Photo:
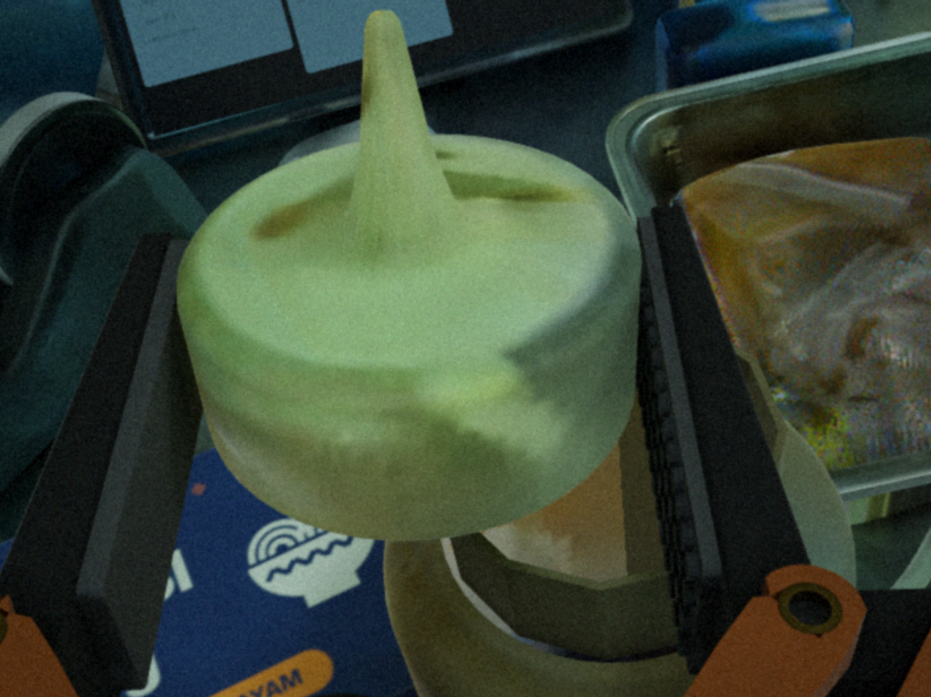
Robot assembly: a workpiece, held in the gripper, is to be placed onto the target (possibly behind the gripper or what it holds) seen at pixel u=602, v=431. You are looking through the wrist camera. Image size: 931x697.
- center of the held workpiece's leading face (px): (420, 384)
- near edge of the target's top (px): (637, 586)
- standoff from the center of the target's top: 19.7 mm
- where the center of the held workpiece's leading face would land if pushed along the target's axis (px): (439, 458)
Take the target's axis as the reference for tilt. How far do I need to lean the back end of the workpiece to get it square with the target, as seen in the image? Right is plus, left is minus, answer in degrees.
-5.6°
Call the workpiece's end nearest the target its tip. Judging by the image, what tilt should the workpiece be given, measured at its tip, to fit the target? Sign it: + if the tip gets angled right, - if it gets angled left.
5.6°
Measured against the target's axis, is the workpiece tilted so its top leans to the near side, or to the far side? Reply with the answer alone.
far side
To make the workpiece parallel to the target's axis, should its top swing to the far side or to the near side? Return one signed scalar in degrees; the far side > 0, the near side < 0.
-9.8
